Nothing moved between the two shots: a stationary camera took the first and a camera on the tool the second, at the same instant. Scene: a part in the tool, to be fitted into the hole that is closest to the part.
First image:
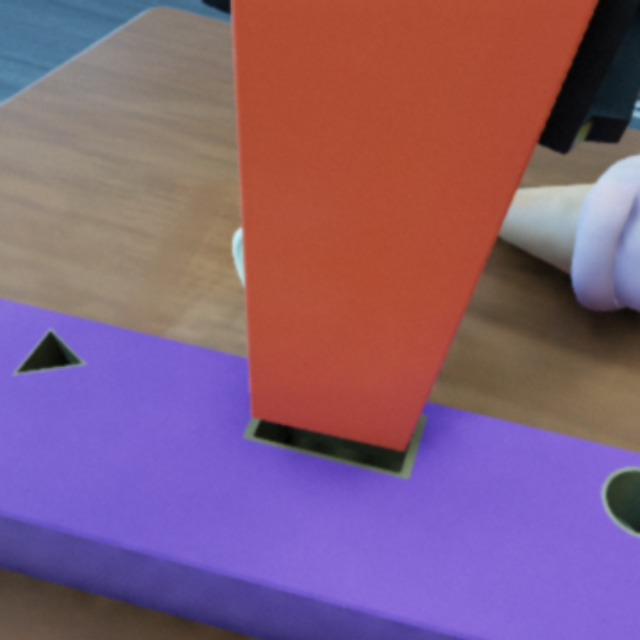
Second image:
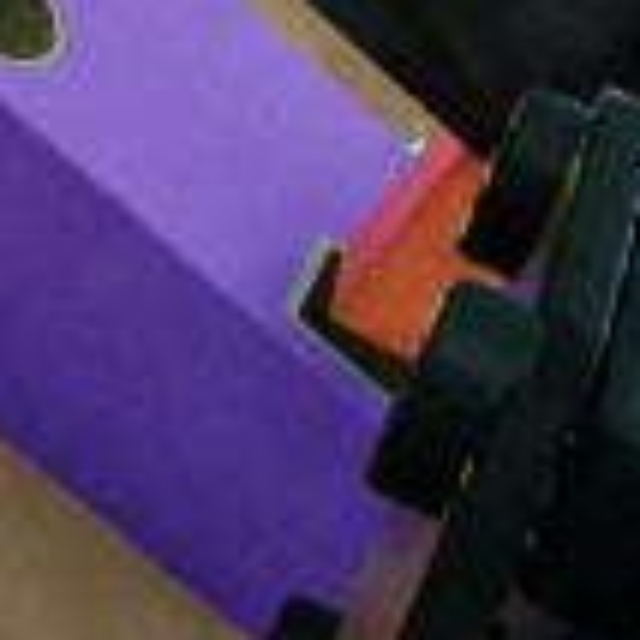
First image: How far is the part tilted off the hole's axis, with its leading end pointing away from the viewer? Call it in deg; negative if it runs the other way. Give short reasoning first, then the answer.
If it were straight, the part would be seen about 40° from end-on
It's seen about 36° from end-on
Its back end leans 40 - 36 = 4° toward the viewer, so its leading end points away from the viewer
Answer: 4
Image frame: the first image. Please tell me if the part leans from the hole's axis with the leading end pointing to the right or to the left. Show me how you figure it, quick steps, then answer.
Leading end at [335, 406]
50 mm back along its center line: [386, 129]
If it were straight, that would be at [321, 98]
The difference has a component of 62.7 px to the right
At about 9.47 px/mm, that's 62.7 / 9.47 = 6.6 mm
Its back end leans asin(6.6 / 50) = 8° that way, so its leading end points to the left
Answer: left
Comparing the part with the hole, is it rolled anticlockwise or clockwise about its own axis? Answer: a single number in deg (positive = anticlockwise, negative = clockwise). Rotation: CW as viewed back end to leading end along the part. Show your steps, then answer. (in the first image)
Across its leading end, its midline runs from [258, 388] to [409, 423]
Matched to the hole, that would run from [261, 380] to [407, 431]
So it's rolled about 8° anticlockwise
Answer: 8
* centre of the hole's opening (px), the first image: [337, 426]
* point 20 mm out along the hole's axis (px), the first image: [333, 348]
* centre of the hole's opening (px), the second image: [409, 361]
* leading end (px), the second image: [442, 339]
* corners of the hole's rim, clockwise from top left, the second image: [331, 244], [512, 402], [490, 482], [296, 316]
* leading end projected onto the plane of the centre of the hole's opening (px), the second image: [410, 364]
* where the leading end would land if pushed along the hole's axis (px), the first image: [336, 424]
